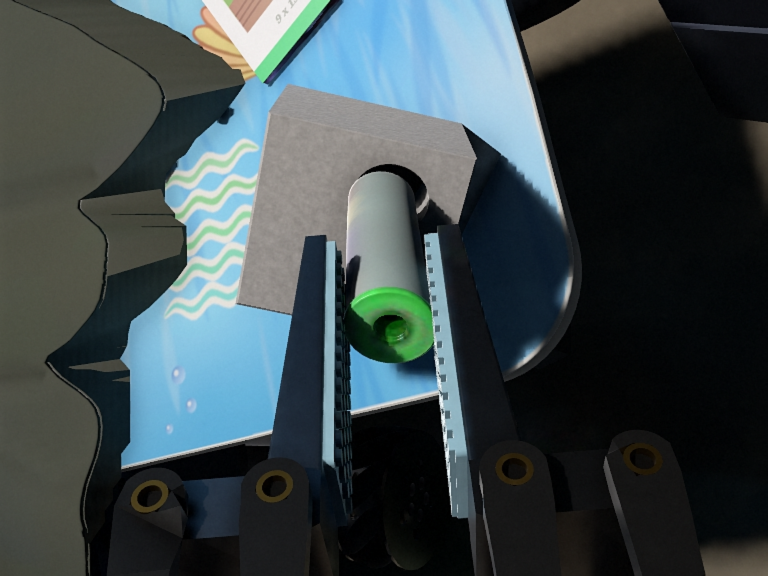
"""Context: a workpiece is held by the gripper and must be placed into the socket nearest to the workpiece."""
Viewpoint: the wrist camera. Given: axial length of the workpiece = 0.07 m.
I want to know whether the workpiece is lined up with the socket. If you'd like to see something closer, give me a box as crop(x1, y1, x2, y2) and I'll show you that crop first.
crop(260, 120, 490, 350)
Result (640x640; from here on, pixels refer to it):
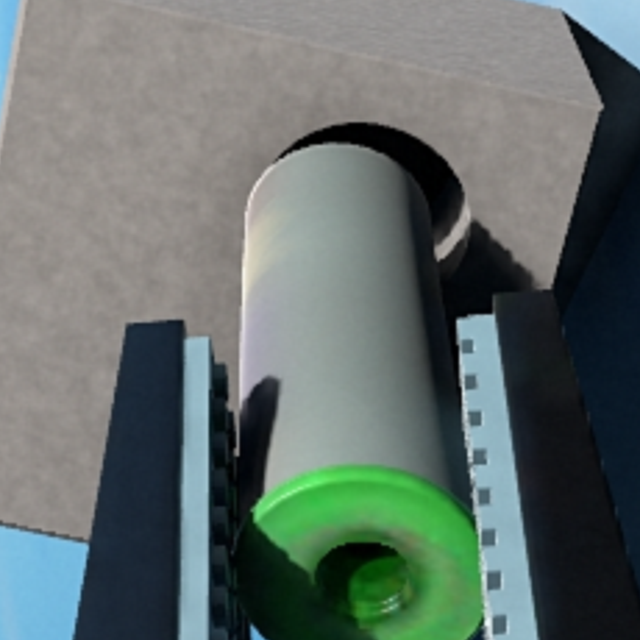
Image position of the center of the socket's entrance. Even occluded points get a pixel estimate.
[363, 220]
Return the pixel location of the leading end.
[338, 216]
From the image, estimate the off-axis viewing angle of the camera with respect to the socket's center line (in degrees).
16
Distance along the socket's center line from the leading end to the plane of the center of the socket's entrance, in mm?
4 mm
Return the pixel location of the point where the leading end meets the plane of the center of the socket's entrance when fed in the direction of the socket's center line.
[338, 206]
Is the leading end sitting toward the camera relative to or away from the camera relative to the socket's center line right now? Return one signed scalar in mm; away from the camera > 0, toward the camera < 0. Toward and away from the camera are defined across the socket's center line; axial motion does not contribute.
-2
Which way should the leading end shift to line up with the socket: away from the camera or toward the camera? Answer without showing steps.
Away
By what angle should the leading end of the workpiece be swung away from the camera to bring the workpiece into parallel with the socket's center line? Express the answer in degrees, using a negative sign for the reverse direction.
8
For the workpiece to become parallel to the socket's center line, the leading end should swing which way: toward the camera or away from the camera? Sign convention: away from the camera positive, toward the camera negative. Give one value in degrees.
8
